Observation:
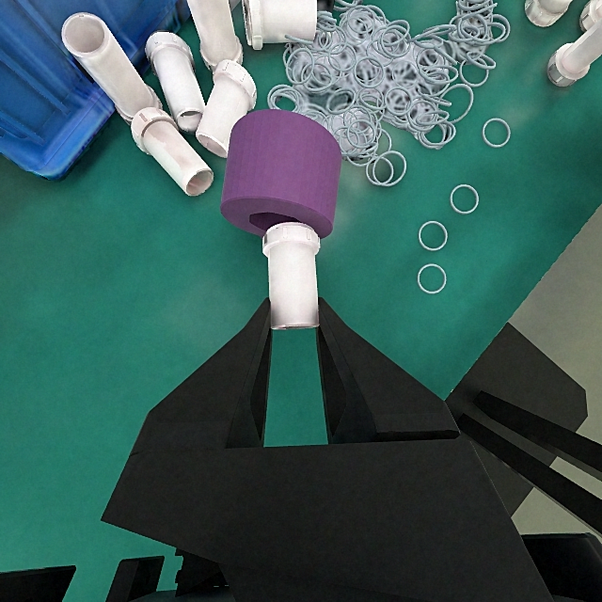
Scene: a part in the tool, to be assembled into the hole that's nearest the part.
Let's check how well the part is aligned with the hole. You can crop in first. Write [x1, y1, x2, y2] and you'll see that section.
[190, 200, 350, 360]
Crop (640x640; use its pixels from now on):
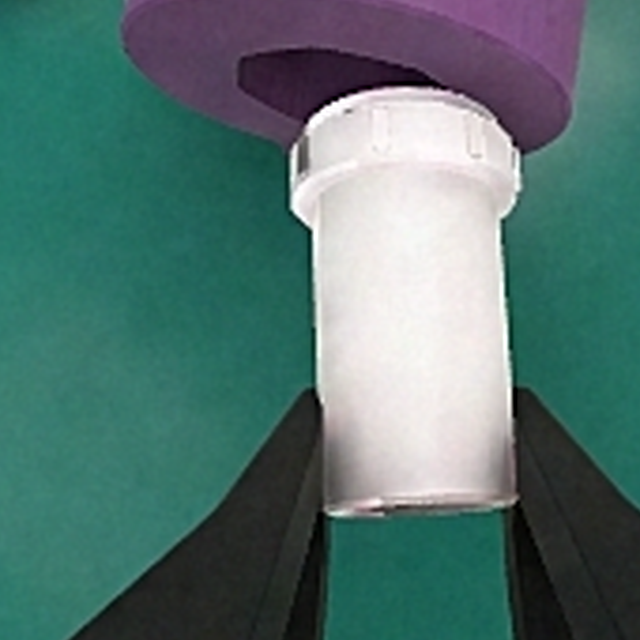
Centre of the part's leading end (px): (401, 136)
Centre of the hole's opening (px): (351, 98)
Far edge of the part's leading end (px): (396, 178)
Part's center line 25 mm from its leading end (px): (411, 313)
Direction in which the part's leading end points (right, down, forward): [-0.06, -0.98, 0.18]
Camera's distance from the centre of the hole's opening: 12.8 cm
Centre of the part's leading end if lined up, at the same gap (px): (347, 128)
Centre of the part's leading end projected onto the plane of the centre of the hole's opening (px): (405, 106)
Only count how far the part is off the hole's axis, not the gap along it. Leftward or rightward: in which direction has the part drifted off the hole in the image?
Rightward
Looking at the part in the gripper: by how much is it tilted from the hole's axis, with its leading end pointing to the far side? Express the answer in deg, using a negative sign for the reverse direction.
11
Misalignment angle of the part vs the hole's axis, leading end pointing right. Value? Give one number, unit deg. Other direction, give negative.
-10
